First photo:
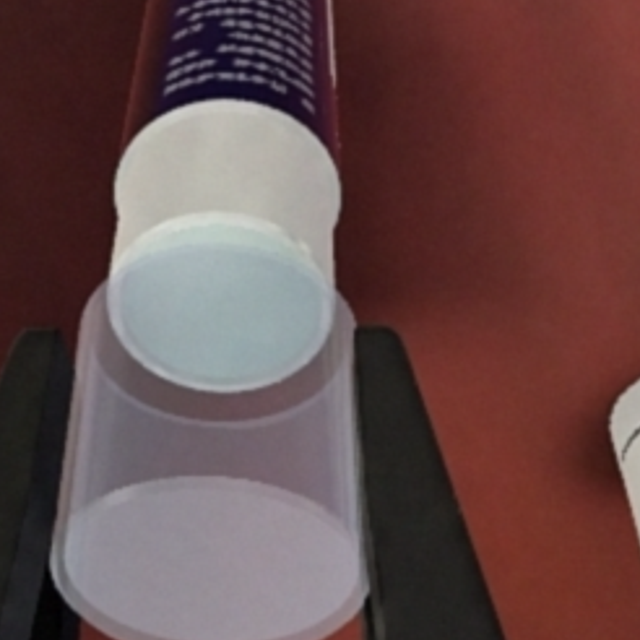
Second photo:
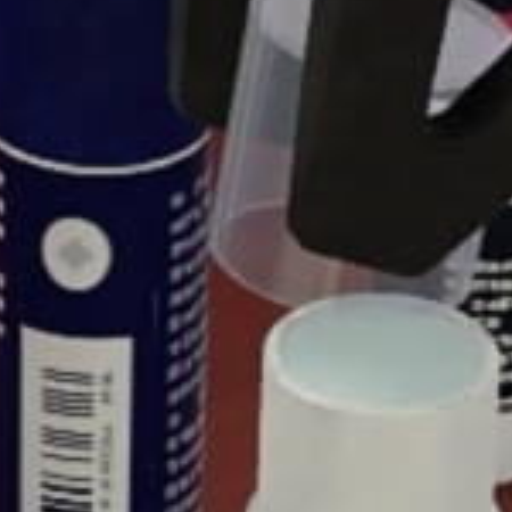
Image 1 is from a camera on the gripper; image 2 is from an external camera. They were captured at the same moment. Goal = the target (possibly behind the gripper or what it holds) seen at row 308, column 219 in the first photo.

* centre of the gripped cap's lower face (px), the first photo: (218, 340)
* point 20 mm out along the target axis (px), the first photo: (210, 452)
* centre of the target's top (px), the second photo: (382, 350)
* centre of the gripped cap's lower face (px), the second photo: (340, 260)
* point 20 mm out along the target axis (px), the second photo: (391, 166)
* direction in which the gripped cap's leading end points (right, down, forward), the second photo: [-0.23, 0.86, 0.45]
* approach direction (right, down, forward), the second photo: [-0.10, 0.84, 0.54]
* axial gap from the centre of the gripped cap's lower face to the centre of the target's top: 10.5 mm
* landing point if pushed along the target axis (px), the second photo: (336, 356)
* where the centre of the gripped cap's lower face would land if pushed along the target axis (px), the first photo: (222, 270)

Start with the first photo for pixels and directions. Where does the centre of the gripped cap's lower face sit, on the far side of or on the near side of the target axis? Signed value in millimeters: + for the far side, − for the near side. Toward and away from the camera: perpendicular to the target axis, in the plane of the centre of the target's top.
-4.6

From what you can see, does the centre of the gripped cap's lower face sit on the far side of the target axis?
no

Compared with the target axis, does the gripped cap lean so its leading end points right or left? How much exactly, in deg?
1° left

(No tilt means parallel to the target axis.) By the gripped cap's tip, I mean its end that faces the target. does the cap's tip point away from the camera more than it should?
no

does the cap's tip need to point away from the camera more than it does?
yes
